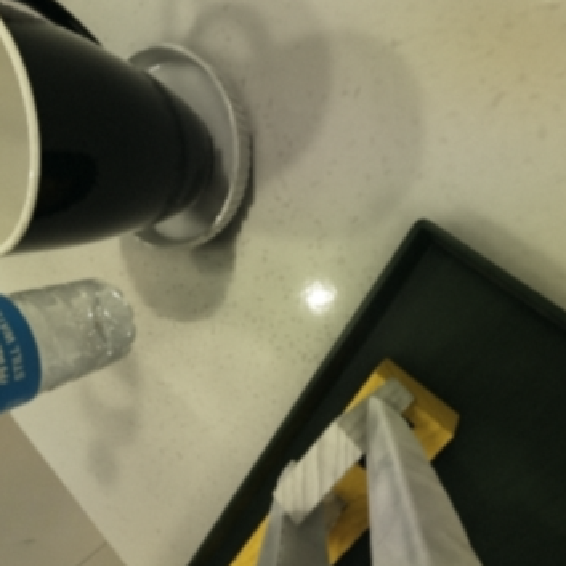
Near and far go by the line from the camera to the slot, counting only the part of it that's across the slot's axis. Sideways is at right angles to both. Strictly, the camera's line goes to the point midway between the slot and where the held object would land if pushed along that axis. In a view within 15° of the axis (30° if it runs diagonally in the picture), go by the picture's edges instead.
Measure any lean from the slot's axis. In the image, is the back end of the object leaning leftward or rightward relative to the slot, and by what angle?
Leftward, 5°
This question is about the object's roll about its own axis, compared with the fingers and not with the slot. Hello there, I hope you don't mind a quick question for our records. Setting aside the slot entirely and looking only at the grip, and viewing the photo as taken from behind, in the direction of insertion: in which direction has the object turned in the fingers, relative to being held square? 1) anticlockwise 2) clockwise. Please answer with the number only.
1
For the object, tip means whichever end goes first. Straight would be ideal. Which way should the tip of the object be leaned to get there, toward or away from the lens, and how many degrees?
Toward the lens, 8°
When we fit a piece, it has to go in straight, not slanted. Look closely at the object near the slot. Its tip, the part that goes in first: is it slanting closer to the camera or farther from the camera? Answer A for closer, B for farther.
B
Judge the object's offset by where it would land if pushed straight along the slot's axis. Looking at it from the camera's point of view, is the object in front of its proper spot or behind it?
front
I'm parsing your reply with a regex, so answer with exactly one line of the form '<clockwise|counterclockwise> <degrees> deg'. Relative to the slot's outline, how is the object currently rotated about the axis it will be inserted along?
clockwise 3 deg
